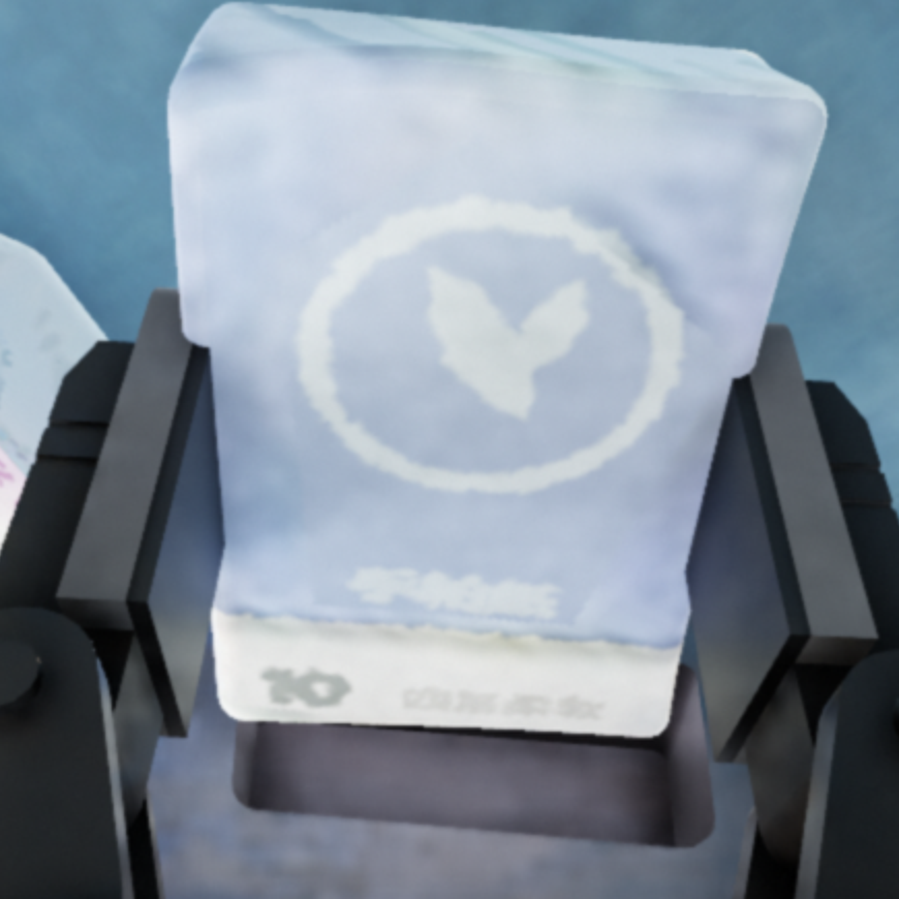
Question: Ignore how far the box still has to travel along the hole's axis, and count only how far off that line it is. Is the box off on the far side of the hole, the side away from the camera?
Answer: Yes
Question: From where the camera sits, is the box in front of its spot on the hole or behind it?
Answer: behind
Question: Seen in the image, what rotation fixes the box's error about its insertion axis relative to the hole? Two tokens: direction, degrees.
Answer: clockwise 2
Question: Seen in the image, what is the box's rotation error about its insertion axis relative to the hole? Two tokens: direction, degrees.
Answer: anticlockwise 2
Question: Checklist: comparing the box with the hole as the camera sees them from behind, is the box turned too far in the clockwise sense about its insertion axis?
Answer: No
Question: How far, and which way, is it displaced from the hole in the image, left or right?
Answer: 5 mm left
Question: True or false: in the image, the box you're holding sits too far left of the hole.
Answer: True
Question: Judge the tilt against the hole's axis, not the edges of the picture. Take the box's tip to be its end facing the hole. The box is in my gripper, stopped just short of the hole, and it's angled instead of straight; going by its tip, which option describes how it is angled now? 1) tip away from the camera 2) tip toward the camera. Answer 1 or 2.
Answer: 2
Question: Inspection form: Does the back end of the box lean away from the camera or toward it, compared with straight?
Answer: The back end leans 6° away from the camera.
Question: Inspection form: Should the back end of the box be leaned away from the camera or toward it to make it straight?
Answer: The back end should be leaned 6° toward the camera.
